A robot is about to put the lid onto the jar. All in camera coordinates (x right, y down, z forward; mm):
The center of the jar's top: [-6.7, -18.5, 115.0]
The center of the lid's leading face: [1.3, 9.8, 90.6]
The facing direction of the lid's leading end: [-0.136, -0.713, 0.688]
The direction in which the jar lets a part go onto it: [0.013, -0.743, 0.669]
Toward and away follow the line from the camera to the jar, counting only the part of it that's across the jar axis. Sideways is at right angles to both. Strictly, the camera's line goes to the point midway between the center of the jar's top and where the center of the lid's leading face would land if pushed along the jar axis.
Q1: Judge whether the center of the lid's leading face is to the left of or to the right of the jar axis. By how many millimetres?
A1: Right, 8.5 mm
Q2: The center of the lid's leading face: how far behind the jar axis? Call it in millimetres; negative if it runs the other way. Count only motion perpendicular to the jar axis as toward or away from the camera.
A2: 0.4
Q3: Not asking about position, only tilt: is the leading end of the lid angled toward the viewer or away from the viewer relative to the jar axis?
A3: Away
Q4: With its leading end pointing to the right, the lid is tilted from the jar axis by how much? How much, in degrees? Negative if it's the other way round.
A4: -8.4
